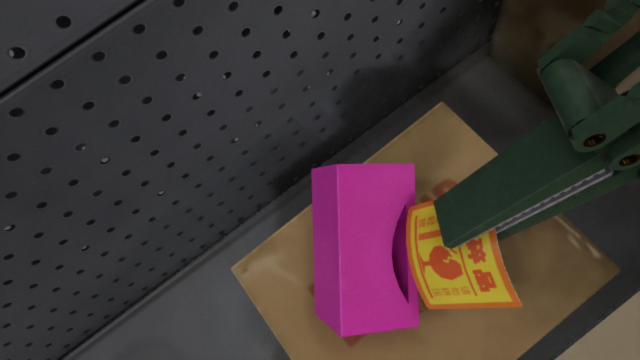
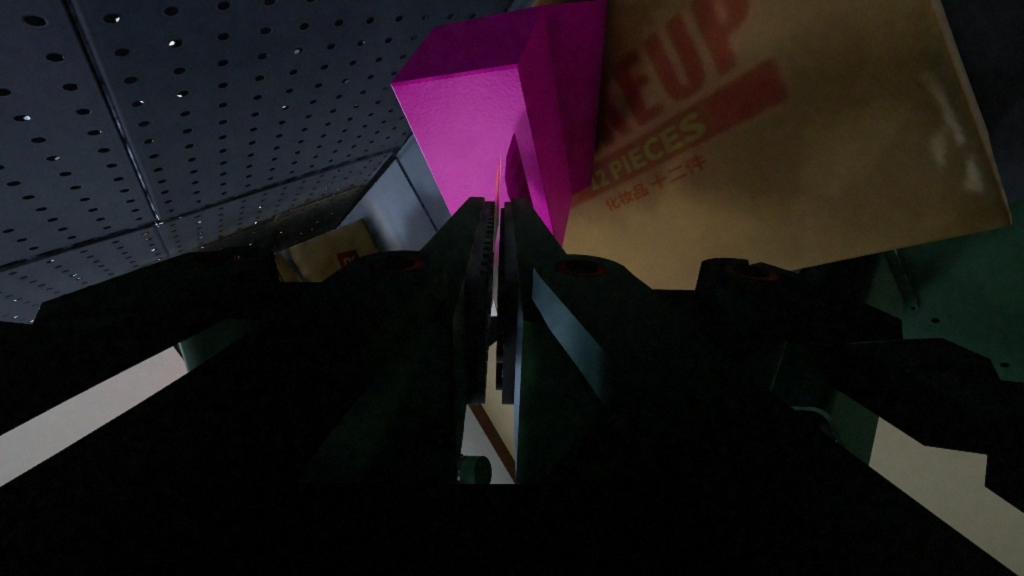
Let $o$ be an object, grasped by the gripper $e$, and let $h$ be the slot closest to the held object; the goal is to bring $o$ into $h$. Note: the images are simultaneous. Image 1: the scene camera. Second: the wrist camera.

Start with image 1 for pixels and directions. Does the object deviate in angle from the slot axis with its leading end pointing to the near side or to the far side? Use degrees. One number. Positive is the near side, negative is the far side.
12
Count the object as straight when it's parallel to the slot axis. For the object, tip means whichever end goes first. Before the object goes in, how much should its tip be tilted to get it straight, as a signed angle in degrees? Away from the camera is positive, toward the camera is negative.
+12°
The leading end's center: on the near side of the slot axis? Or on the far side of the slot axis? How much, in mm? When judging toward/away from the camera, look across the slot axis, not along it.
near side, 0.5 mm
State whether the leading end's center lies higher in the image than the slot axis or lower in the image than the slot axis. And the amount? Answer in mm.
higher, 0.1 mm
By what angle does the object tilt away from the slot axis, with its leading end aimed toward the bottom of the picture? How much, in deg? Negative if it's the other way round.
17
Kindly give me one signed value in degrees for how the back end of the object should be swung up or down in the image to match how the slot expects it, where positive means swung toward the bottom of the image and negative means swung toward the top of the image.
+17°
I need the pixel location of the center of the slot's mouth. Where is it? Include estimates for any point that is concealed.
(399, 254)
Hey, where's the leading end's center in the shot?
(413, 257)
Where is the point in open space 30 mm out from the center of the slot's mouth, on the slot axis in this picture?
(429, 262)
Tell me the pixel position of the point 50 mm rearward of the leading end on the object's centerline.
(499, 244)
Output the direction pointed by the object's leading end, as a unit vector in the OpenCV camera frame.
[-0.54, 0.25, 0.80]
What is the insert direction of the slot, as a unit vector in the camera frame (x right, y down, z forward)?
[-0.30, 0.03, 0.95]
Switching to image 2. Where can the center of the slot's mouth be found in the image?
(518, 194)
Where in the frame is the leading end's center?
(509, 220)
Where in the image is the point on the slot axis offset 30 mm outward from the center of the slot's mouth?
(501, 248)
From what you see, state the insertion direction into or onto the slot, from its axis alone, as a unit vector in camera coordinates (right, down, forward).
[0.22, -0.79, 0.57]
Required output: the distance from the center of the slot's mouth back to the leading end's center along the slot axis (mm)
15.7 mm
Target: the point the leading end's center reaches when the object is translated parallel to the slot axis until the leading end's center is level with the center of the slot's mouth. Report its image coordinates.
(517, 193)
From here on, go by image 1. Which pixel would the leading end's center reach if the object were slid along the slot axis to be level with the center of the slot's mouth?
(398, 253)
